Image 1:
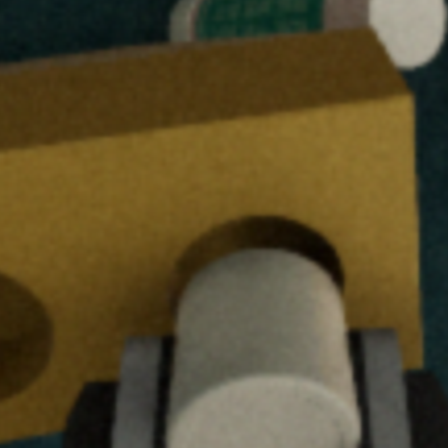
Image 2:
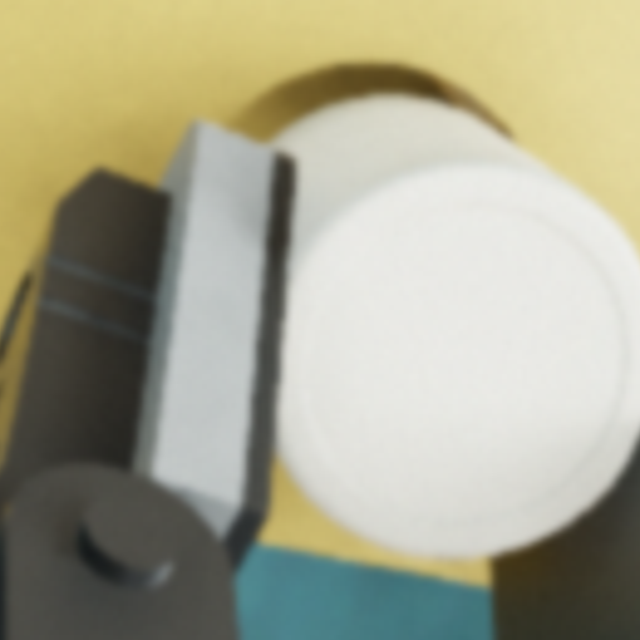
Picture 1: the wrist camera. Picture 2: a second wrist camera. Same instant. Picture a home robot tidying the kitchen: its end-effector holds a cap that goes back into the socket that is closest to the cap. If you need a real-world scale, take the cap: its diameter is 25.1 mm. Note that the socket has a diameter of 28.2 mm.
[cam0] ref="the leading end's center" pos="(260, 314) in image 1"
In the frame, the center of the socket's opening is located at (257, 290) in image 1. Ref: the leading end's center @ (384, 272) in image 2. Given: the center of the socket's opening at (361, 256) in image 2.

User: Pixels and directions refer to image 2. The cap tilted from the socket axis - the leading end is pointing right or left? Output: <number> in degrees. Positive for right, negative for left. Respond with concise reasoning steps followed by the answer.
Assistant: Leading end at (384, 272)
20 mm back along its center line: (445, 343)
If it were straight, that would be at (468, 342)
The difference has a component of 22.6 px left
At about 15.27 px/mm, that's 22.6 / 15.27 = 1.5 mm
Its rear end leans asin(1.5 / 20) = 4° that way, so its leading end points right
So: 4

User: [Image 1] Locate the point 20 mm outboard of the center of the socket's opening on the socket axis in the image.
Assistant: (269, 378)

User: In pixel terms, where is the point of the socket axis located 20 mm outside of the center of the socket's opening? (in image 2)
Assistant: (440, 321)

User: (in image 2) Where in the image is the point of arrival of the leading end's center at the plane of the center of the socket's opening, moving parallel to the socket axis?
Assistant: (361, 254)

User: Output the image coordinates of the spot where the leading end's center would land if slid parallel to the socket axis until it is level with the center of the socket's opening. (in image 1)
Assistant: (257, 289)

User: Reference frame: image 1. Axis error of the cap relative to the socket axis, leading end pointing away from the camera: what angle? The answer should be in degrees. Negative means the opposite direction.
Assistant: -1
